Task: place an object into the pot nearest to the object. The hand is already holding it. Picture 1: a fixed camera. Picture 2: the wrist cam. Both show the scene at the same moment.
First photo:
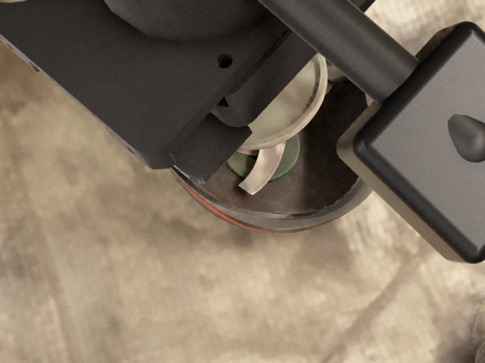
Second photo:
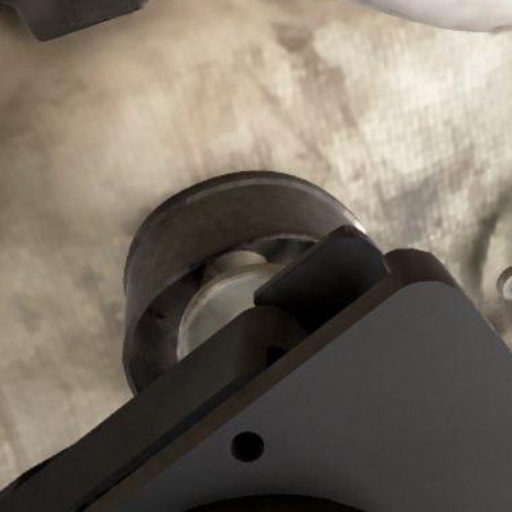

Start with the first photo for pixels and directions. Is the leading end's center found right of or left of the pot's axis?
left

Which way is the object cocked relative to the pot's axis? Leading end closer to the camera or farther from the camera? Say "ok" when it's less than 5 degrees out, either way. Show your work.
Leading end at [256, 82]
10 mm back along its center line: [253, 73]
If it were straight, that would be at [258, 72]
The difference has a component of 1.7 px closer to the camera
At about 3.1 px/mm, that's 1.7 / 3.1 = 0.5 mm
Its back end leans asin(0.5 / 10) = 3° that way, so its leading end points farther from the camera
So: ok

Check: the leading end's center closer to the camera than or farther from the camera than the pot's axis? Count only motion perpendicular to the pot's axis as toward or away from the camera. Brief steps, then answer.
The first photo: leading end at [256, 82], pot at [264, 114]
The second photo: leading end at [262, 339], pot at [263, 359]
Let g be the gap along the axis, d the offset away from the first photo's camera, and s the offset to the right in the first photo
s ≈ -4.2 mm
In the first photo it looks 9.1 mm out along the axis: 0.31 g + 0.95 d + 0.01 s = 9.1
In the second photo it looks -4.9 mm out along the axis: 0.55 g - 0.66 d + 0.51 s = -4.9
Solving: g = 4.7 mm, d = 8.1 mm
So: farther

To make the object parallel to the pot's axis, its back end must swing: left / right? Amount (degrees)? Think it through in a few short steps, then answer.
Leading end at [256, 82]
10 mm back along its center line: [253, 73]
If it were straight, that would be at [258, 72]
The difference has a component of 4.9 px left
At about 3.28 px/mm, that's 4.9 / 3.28 = 1.5 mm
Its back end leans asin(1.5 / 10) = 9° that way, so its leading end points right
So: 9 degrees right
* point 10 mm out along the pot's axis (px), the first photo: [266, 104]
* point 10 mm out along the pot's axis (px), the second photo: [271, 379]
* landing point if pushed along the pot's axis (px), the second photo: [258, 330]
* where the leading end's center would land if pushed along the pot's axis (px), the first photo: [255, 87]
